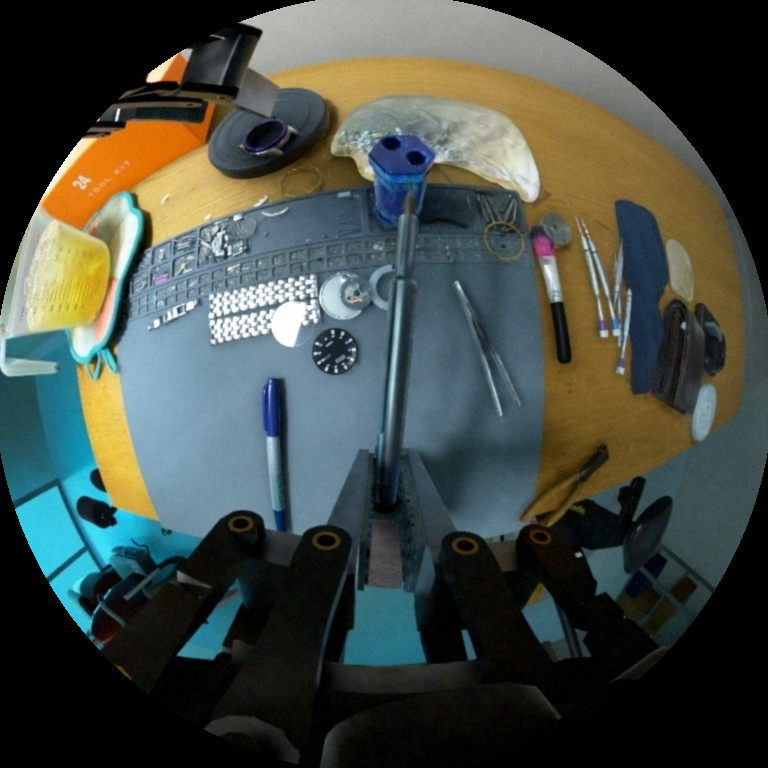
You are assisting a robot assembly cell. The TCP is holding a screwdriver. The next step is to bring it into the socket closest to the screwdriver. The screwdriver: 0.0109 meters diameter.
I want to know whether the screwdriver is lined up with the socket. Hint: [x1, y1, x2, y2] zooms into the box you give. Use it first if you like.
[340, 410, 450, 520]
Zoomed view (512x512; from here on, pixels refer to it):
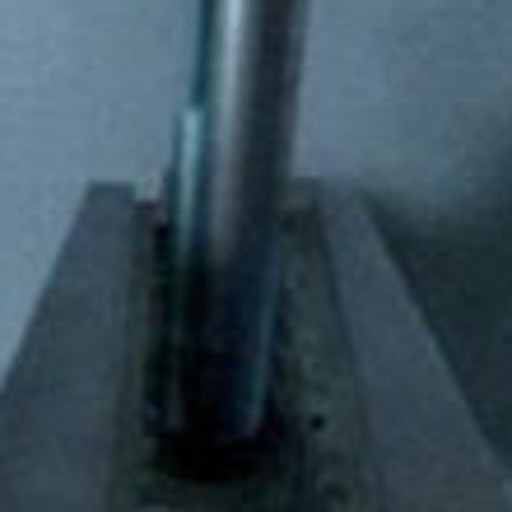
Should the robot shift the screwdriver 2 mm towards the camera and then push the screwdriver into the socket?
No. Swing the screwdriver's tail end 2° away from the camera, pivoting on its leading end. Then make that move, and guide it straight in.
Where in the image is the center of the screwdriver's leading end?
[205, 414]
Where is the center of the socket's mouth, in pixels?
[204, 443]
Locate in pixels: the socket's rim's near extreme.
[200, 482]
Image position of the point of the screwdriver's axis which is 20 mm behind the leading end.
[223, 239]
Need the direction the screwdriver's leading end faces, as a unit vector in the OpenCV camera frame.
[-0.08, 0.98, 0.18]
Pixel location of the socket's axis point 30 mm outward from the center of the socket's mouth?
[229, 168]
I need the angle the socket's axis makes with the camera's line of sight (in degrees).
56°
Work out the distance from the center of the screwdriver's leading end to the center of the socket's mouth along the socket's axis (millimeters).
2 mm
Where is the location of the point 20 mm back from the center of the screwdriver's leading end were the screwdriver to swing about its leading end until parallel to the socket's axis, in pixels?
[222, 236]
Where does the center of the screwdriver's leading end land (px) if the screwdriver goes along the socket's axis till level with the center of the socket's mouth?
[204, 433]
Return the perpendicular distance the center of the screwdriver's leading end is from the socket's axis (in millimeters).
2 mm
